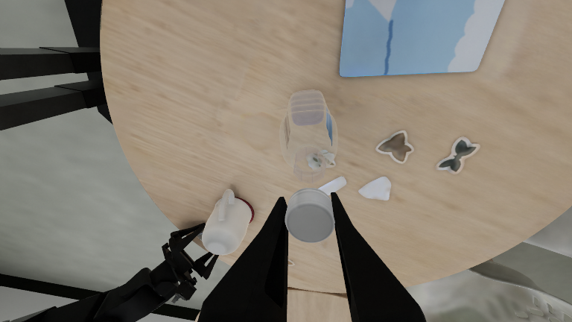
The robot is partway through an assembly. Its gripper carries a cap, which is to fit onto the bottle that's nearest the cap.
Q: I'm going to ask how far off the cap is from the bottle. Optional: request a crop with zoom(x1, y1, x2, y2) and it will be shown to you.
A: zoom(240, 110, 380, 250)
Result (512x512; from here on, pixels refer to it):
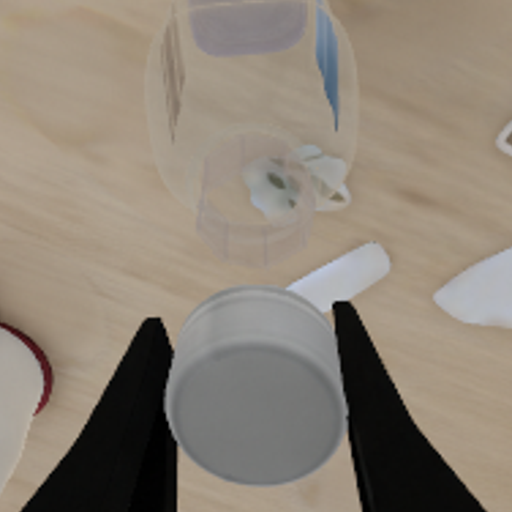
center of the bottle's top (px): [254, 220]
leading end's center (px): [257, 349]
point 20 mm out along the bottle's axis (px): [256, 273]
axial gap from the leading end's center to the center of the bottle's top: 24.8 mm
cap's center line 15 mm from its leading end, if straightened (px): [258, 405]
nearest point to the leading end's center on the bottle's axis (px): [256, 287]
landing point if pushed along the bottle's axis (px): [255, 277]

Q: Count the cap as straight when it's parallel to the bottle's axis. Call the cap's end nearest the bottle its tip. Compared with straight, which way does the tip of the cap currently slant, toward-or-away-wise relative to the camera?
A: Away from the camera

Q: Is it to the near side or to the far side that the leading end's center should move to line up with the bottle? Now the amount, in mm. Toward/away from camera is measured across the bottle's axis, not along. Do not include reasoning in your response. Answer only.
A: 15.3 mm to the near side

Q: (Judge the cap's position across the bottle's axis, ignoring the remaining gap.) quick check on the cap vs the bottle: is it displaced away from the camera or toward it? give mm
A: away from the camera, 15.3 mm

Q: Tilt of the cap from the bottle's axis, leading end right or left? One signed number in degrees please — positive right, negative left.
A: +2
